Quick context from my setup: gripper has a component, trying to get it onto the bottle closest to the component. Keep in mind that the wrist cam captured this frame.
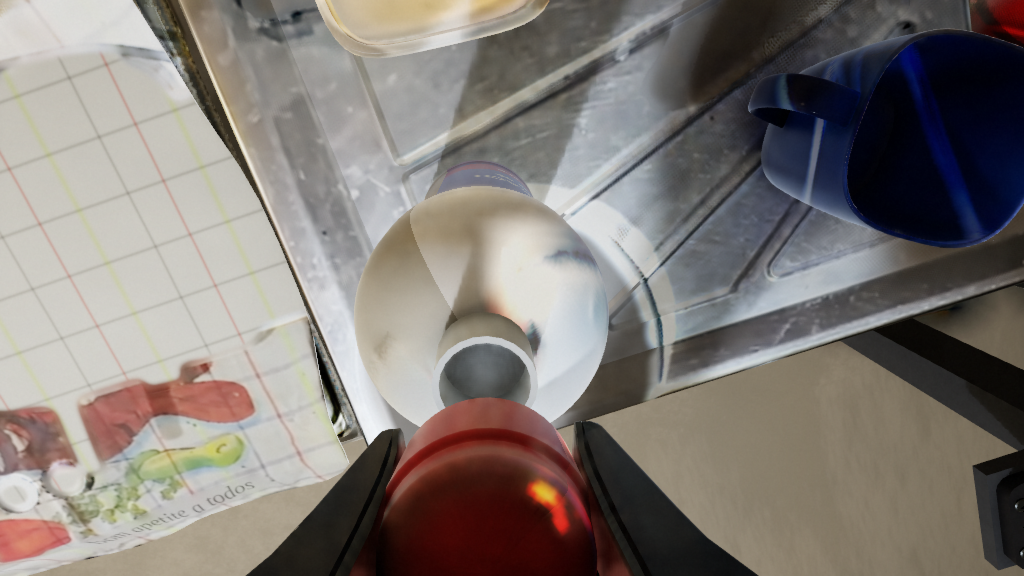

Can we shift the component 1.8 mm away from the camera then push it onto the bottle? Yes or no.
No. That move goes the wrong way. Tilt the component's tail end 15° away from the camera, pivoting on its leading end. Move the component 1.8 mm towards the camera. Then push it straight on.
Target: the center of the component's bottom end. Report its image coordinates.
(487, 483)
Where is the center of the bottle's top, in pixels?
(485, 386)
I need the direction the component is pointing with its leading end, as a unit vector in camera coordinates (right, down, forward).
[-0.04, -0.01, 1.00]
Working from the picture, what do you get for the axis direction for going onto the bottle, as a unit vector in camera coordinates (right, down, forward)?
[-0.05, -0.27, 0.96]
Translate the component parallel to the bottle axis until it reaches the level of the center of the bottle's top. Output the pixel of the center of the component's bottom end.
(484, 393)
